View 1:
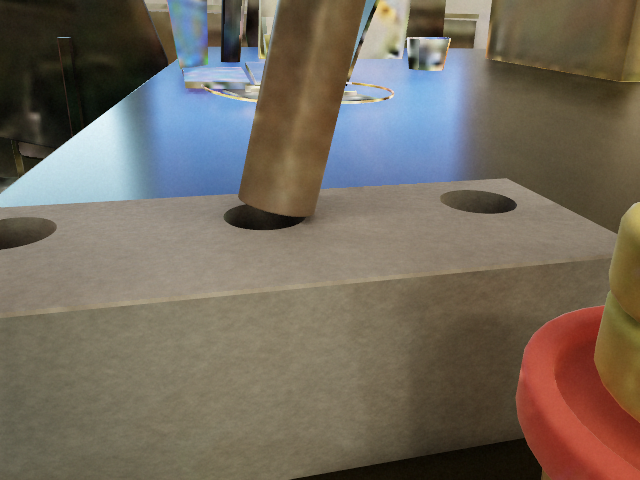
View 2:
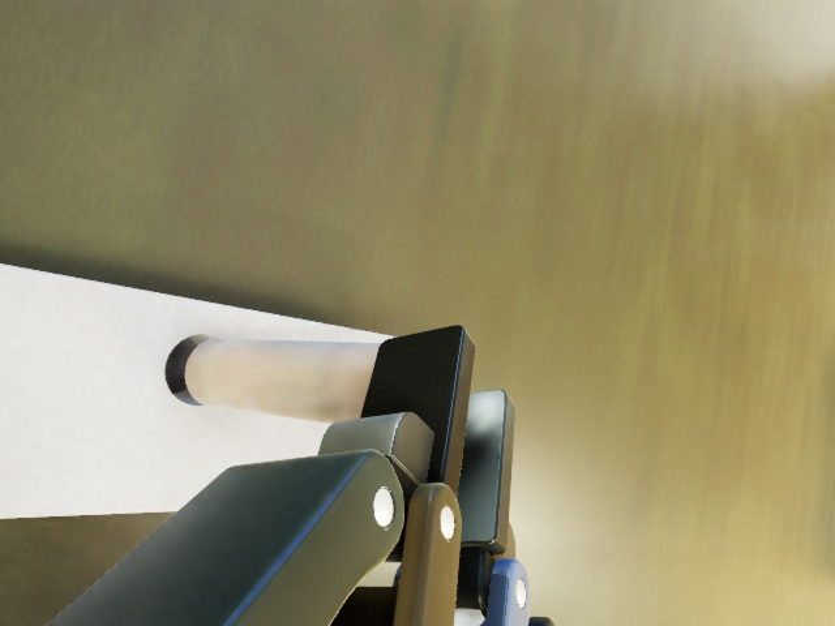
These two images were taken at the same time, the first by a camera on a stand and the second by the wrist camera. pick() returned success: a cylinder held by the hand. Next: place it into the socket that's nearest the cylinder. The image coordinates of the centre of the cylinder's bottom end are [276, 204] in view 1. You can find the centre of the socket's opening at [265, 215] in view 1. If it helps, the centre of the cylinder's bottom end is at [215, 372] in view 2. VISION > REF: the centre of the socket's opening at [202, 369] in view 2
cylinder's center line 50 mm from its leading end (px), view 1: [317, 19]
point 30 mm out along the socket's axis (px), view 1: [262, 107]
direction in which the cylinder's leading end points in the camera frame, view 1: [-0.23, 0.93, 0.27]
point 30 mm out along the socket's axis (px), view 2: [239, 377]
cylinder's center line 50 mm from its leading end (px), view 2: [325, 381]
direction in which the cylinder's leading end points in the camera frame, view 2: [-0.80, 0.01, 0.59]
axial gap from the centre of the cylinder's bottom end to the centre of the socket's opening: 3.0 mm
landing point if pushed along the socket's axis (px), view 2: [212, 371]
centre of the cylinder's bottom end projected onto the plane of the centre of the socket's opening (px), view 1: [276, 214]

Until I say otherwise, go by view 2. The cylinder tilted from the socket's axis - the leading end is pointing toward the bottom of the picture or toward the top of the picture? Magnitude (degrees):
down, 4°

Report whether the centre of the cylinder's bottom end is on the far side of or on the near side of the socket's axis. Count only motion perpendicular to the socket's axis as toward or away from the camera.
far side

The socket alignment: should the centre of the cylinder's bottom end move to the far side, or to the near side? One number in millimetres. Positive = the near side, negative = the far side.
+3.3

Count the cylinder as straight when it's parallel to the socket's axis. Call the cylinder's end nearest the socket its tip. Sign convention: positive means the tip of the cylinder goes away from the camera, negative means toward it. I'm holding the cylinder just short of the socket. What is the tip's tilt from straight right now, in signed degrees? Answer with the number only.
-13

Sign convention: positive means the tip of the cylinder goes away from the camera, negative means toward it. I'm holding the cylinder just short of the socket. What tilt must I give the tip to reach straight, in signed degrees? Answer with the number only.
13

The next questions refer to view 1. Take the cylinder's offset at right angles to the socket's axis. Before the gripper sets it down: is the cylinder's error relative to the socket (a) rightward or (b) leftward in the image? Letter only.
a
